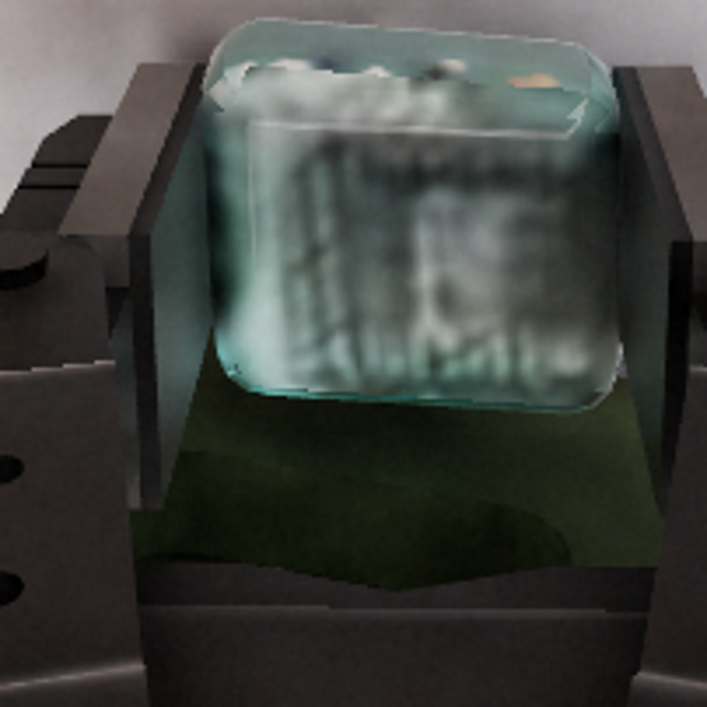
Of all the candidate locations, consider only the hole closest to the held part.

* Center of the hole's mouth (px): [351, 542]
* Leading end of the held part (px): [414, 374]
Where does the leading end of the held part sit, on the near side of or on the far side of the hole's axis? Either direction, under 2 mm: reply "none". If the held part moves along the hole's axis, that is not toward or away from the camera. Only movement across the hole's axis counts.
Far side
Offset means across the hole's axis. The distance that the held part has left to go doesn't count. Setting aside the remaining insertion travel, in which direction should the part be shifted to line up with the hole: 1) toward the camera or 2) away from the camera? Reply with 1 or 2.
1
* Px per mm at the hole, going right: 12.1
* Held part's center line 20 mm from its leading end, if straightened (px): [455, 175]
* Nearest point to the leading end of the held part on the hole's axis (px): [364, 471]
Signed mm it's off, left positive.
-2.6 mm
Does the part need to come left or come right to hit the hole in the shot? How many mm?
Left, 2.6 mm
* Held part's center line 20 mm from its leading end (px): [428, 172]
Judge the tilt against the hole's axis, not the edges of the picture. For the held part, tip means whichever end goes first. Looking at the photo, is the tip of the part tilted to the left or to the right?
To the right.
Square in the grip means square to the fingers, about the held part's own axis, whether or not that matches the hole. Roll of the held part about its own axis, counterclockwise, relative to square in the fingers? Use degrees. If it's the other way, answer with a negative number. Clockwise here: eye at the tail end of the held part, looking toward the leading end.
0
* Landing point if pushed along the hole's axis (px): [401, 439]
